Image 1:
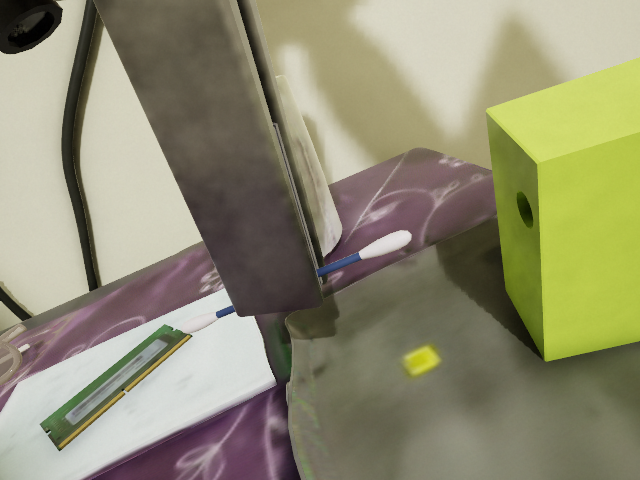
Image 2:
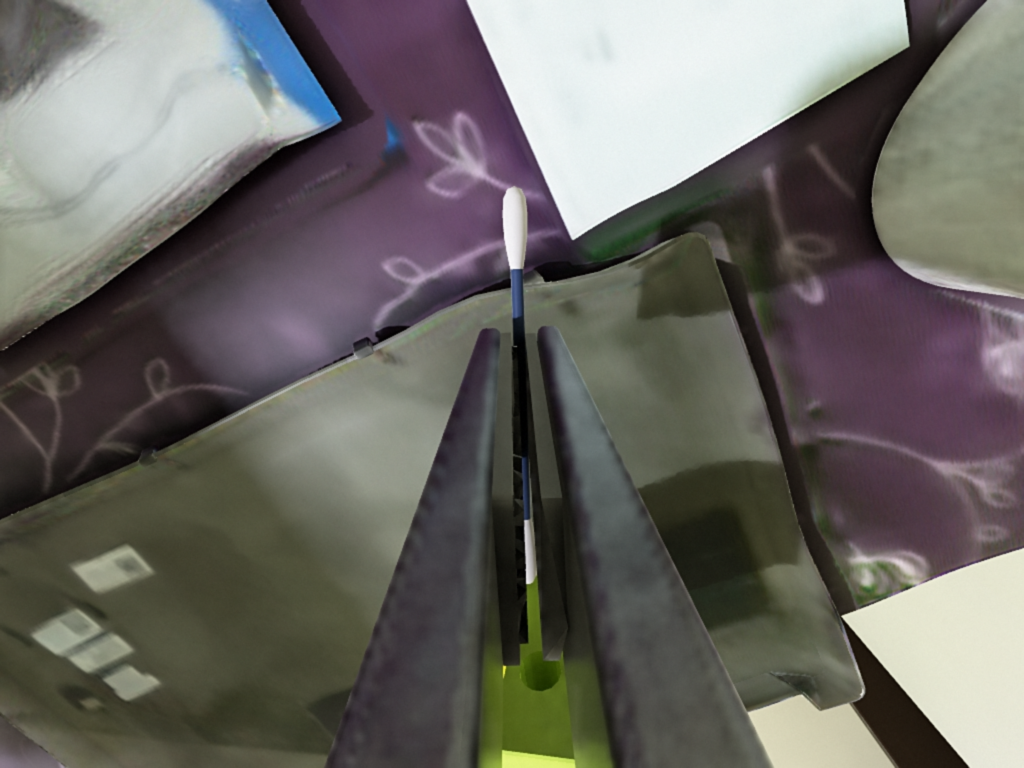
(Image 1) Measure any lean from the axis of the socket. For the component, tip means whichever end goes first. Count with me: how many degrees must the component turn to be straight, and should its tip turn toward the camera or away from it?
9 degrees, away from the camera.
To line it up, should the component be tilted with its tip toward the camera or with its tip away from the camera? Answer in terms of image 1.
Tilt it 9° with its tip away from the camera.
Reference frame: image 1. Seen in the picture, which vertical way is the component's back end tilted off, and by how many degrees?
Down, 7°
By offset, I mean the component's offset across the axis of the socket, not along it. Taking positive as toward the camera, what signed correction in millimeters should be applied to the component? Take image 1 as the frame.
-0.9 mm
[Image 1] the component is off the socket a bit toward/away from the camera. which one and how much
toward, 0.9 mm
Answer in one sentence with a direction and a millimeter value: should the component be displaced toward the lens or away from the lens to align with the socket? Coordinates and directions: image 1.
It should be displaced 0.9 mm away from the lens.
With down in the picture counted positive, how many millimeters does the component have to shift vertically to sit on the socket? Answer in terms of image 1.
1.9 mm
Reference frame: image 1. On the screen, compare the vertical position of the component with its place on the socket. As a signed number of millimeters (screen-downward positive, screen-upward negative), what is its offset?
-1.9 mm
